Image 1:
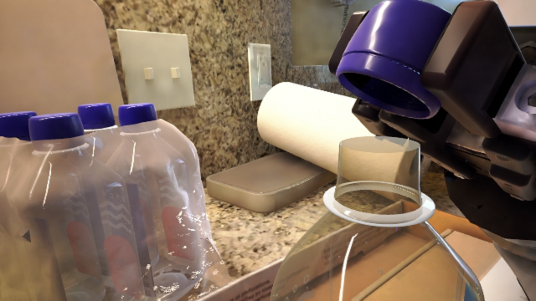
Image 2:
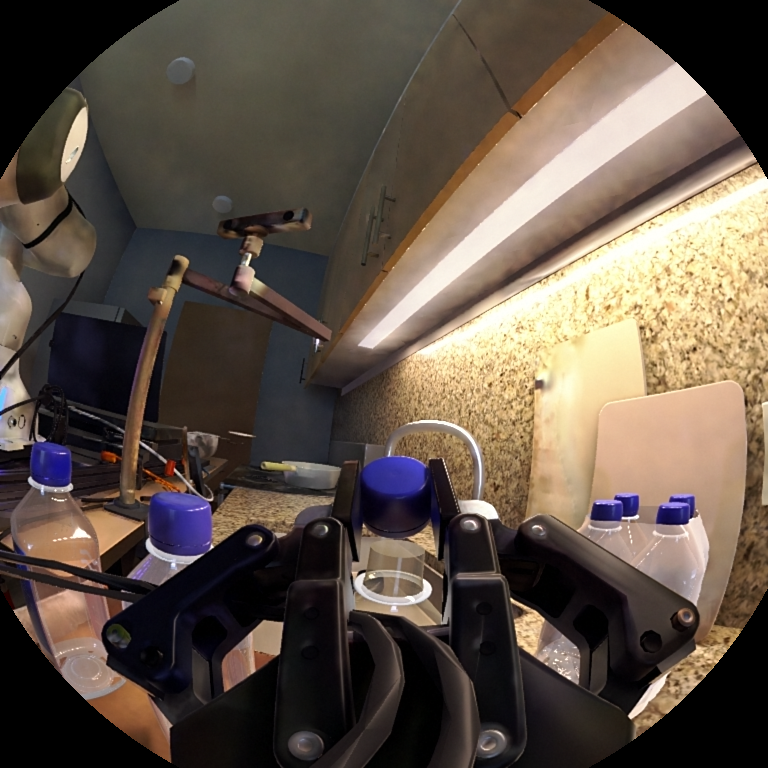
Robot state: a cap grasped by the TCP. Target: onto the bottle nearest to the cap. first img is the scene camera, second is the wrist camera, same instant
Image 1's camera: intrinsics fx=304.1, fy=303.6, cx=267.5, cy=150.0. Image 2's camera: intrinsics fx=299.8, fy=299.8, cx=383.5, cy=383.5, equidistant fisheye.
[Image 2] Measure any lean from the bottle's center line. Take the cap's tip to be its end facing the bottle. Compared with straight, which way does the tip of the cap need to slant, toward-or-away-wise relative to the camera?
Toward the camera
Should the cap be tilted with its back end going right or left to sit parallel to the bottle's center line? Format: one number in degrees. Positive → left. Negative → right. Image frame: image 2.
-5
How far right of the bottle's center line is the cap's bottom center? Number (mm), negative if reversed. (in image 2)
-2.2
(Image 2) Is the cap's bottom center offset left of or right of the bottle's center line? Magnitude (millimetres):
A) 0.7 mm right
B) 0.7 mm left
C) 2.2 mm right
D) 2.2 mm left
D
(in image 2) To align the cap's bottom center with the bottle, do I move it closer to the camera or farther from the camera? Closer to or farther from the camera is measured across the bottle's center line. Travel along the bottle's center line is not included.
Closer
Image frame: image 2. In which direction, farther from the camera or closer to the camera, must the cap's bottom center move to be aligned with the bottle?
Closer
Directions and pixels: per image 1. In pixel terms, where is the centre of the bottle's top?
(378, 143)
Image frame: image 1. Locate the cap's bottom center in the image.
(381, 96)
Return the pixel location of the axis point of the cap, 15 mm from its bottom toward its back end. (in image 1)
(406, 48)
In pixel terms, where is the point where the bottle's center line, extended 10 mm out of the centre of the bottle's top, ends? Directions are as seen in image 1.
(379, 110)
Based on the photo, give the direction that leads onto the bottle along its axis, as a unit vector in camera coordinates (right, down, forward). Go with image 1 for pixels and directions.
[0.05, 0.97, 0.24]
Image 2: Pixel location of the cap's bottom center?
(396, 514)
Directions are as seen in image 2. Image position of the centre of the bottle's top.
(397, 547)
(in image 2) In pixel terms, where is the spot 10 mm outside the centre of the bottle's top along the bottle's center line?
(400, 525)
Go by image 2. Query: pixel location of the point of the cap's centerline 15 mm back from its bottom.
(395, 487)
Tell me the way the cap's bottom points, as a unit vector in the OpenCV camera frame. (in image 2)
[0.04, 0.95, 0.32]
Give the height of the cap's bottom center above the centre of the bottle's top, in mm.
14.4
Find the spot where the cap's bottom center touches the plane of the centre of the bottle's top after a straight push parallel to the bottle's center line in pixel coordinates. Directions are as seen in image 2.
(392, 546)
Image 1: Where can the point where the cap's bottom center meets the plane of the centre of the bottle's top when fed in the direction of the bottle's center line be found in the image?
(379, 145)
